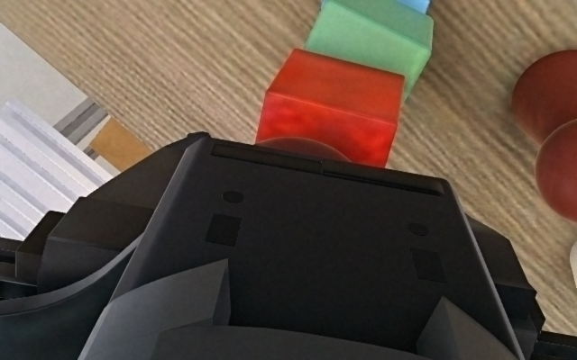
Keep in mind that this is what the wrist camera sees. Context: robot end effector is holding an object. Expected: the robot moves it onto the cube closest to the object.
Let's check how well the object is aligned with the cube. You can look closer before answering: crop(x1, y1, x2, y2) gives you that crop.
crop(150, 0, 460, 310)
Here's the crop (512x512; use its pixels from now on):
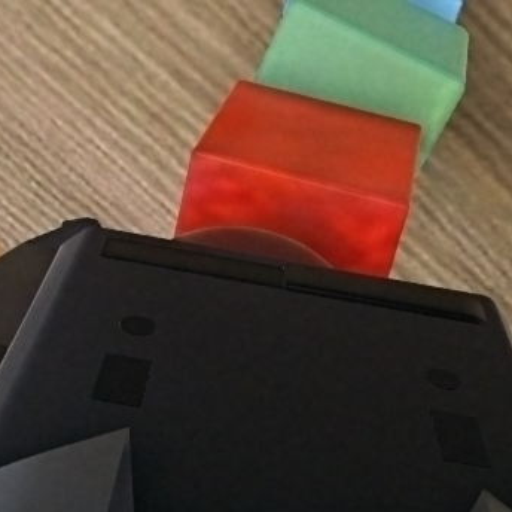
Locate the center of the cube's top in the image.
[276, 275]
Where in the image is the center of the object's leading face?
[241, 307]
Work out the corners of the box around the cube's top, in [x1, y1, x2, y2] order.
[151, 143, 416, 394]
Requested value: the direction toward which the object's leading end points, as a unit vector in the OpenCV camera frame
[0.12, -0.70, 0.70]
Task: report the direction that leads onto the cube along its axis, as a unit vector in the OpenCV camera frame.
[0.21, -0.49, 0.85]
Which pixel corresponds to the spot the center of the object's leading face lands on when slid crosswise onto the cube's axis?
[263, 309]
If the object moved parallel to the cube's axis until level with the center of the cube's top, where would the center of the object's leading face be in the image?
[255, 273]
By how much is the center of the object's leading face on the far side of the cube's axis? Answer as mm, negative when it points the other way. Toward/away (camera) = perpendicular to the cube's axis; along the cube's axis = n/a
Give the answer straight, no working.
1
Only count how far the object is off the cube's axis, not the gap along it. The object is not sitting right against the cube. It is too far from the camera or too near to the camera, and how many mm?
Too far from the camera, by 1 mm.
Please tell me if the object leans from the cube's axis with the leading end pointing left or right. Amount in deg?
left, 9 degrees
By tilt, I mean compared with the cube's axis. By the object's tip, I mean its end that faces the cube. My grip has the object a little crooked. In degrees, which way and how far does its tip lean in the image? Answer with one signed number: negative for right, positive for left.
9°
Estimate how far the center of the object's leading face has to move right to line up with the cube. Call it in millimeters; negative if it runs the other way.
3
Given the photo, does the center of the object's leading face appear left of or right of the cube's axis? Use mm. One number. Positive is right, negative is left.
-3
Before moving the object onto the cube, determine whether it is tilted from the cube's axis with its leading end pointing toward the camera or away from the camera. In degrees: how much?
toward, 13 degrees
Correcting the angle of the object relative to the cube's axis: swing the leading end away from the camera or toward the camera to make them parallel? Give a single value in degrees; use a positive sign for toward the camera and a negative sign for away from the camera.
-13
